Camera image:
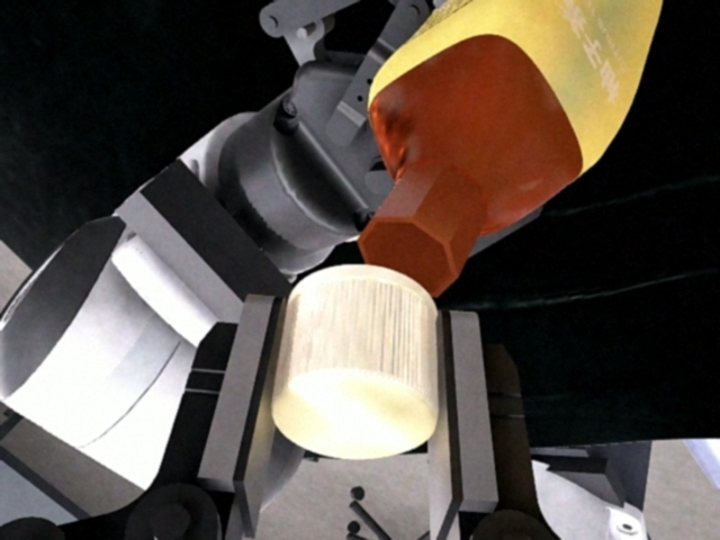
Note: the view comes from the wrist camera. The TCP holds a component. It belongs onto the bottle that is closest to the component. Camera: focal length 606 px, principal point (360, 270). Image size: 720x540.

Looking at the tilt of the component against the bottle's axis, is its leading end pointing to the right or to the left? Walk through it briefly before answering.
Leading end at (363, 313)
20 mm back along its center line: (356, 397)
If it were straight, that would be at (317, 388)
The difference has a component of 37.9 px to the right
At about 5.48 px/mm, that's 37.9 / 5.48 = 6.9 mm
Its tail end leans asin(6.9 / 20) = 20° that way, so its leading end points to the left
=> left
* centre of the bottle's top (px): (406, 258)
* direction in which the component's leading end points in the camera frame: [0.06, -0.72, 0.69]
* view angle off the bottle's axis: 47°
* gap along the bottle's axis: 18.9 mm
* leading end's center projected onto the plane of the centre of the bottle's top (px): (398, 255)
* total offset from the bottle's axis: 2.0 mm
